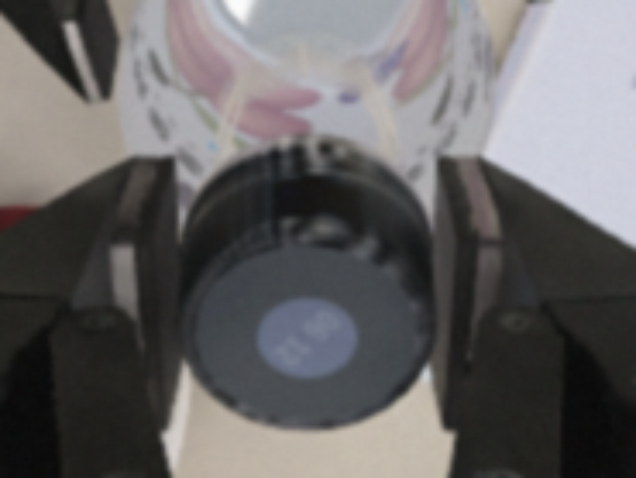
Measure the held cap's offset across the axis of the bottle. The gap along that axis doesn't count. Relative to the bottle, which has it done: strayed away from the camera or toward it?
away
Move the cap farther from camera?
No
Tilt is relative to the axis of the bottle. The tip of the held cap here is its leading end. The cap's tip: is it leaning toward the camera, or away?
toward
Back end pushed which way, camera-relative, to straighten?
Toward the camera.
